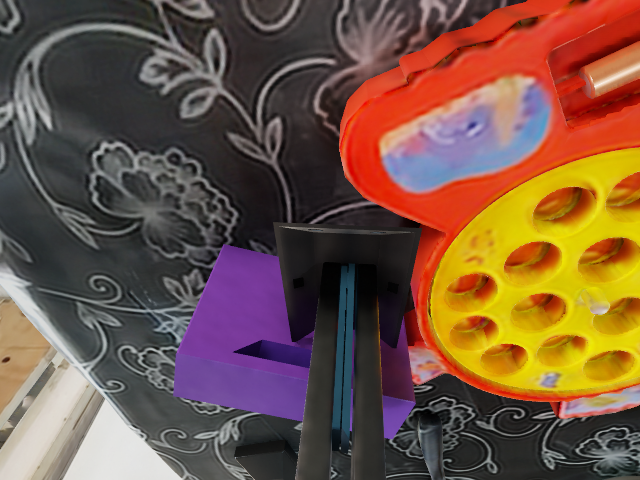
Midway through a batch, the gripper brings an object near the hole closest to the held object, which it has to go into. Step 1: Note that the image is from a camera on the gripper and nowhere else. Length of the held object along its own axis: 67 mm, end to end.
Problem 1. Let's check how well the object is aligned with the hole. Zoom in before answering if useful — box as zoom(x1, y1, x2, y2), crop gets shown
zoom(120, 110, 490, 480)
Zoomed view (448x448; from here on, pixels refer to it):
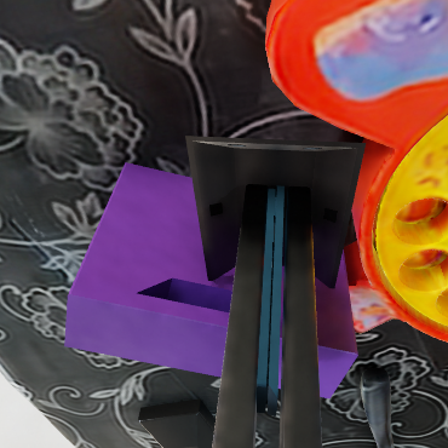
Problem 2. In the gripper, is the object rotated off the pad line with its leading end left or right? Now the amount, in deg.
0°
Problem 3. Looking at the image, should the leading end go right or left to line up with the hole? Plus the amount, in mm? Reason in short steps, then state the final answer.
Leading end at [271, 273], hole at [203, 295]
Gap along the axis ≈ 6.8 mm
Pushed straight in, it lands at [265, 286]
Its miss has a component of 55.8 px right
Scale that way ≈ 3.06 px/mm
Offset = 55.8 / 3.06 = 18.2 mm
Answer: left, 18.2 mm
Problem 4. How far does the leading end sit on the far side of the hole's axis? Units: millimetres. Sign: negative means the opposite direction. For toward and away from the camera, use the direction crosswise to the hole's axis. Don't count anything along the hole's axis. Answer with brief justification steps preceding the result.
Leading end at [271, 273], hole at [203, 295]
Gap along the axis ≈ 6.8 mm
Pushed straight in, it lands at [265, 286]
Its miss has a component of 30.5 px to the far side
Scale that way ≈ 2.38 px/mm
Offset = 30.5 / 2.38 = 12.8 mm
Answer: 12.8
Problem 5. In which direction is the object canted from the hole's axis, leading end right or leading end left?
right
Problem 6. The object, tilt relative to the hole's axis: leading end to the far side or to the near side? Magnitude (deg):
far side, 15°
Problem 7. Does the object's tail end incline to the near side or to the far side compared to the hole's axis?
near side
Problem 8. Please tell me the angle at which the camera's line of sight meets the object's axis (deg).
30°
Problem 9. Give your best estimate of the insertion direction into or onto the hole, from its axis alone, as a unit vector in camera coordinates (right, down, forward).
[-0.24, 0.79, 0.57]
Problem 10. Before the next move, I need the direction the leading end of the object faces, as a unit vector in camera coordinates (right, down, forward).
[0.03, 0.68, 0.73]
